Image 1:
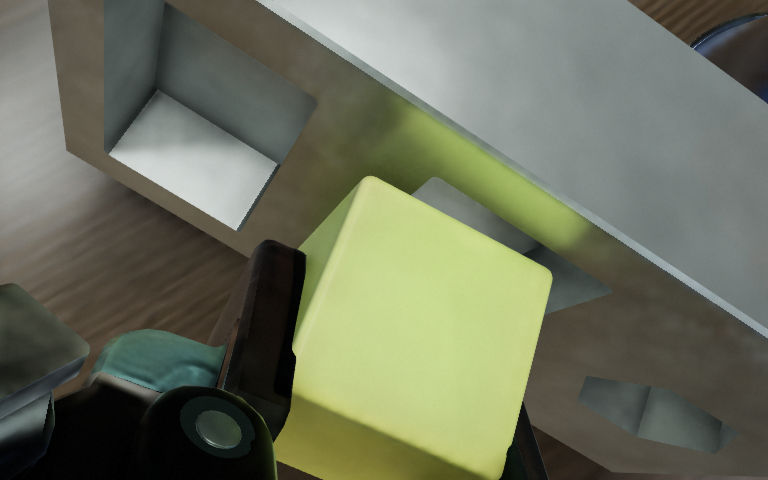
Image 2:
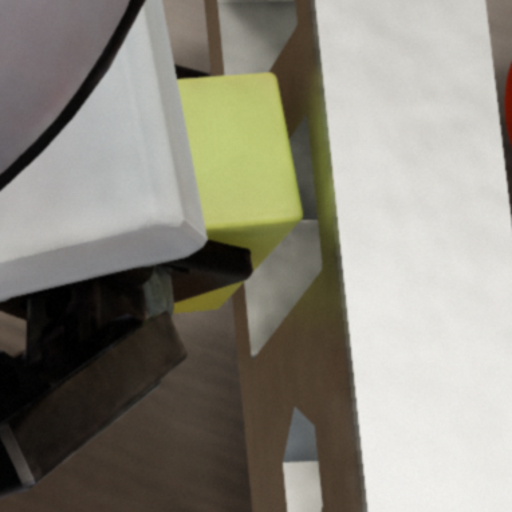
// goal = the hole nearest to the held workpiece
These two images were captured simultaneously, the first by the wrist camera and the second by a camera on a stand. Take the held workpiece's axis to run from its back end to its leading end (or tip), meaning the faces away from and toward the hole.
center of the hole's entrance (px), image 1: [435, 283]
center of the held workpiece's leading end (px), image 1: [380, 279]
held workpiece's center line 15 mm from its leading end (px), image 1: [349, 361]
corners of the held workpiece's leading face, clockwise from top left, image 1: [367, 168], [558, 270], [387, 346], [258, 285]
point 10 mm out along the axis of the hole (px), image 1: [412, 332]
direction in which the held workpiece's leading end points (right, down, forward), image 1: [0.32, -0.84, 0.43]
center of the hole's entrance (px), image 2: [278, 241]
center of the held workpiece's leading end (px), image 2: [248, 194]
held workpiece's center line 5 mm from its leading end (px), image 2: [224, 196]
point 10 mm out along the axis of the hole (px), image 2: [228, 242]
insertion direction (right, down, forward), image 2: [0.97, -0.02, 0.23]
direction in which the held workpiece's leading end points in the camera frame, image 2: [0.95, -0.10, 0.30]
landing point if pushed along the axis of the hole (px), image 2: [275, 194]
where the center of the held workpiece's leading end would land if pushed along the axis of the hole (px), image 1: [393, 253]
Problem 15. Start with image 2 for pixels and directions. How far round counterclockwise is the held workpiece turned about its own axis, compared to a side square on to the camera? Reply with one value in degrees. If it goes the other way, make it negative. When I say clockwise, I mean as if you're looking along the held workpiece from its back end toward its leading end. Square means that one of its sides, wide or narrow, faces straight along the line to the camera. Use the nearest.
16.6
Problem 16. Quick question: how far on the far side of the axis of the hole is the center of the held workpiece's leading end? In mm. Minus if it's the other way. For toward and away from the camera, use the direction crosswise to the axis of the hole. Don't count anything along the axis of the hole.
1.9
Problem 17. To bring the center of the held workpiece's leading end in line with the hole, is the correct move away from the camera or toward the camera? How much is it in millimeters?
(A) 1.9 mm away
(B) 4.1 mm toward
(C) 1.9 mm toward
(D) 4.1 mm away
C
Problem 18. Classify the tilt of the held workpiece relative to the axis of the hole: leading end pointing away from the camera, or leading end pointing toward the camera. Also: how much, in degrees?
4.4 degrees away
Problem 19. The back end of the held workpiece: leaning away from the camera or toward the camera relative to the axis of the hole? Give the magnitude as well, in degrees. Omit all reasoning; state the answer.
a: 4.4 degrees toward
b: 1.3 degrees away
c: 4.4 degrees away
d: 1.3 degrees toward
a
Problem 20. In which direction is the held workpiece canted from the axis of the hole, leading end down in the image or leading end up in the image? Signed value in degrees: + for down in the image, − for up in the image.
-4.4
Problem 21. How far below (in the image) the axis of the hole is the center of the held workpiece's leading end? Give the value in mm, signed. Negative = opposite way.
-9.3
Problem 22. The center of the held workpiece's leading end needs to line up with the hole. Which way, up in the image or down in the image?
down
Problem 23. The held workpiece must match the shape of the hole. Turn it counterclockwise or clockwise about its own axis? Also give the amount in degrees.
1.1 degrees counterclockwise
